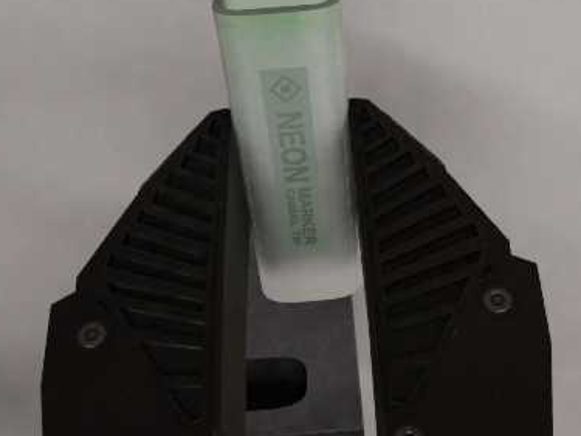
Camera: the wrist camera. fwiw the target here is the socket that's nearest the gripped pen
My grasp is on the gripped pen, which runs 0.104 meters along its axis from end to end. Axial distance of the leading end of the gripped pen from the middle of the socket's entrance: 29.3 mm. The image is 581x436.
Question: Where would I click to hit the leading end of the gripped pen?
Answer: [312, 283]
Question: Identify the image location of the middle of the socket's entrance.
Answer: [257, 383]
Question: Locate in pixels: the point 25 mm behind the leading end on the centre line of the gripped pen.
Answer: [302, 203]
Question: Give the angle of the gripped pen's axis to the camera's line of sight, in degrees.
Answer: 45
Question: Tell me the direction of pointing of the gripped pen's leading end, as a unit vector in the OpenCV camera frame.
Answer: [0.06, 0.80, 0.60]
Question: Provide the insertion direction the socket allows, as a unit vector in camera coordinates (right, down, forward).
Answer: [0.04, 0.80, 0.59]
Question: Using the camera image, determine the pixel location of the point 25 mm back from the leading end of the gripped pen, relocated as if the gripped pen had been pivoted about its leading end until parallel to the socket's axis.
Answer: [304, 203]
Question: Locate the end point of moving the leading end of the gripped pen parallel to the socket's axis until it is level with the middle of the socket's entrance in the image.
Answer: [320, 362]
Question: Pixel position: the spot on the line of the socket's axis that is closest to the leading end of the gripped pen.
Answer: [243, 304]
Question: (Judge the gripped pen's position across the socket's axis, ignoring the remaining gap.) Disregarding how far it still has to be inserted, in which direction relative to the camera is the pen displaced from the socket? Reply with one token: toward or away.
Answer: away
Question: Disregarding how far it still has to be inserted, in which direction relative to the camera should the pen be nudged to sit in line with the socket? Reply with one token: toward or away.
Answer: toward
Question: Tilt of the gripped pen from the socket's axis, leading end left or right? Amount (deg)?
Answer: 1° right
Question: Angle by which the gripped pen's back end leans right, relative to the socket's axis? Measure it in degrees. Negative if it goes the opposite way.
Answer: -1
